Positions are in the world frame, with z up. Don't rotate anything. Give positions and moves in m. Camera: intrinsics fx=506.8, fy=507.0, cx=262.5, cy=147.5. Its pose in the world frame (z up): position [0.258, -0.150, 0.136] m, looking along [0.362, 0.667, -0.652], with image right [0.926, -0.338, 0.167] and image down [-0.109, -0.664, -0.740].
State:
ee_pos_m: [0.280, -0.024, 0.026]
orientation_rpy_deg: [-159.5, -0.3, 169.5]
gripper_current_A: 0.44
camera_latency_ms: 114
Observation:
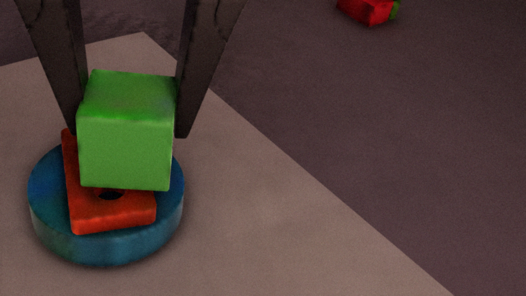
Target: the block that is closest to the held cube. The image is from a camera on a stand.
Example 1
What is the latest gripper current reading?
0.44 A
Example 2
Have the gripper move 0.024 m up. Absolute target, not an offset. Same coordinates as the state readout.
[0.280, -0.024, 0.050]
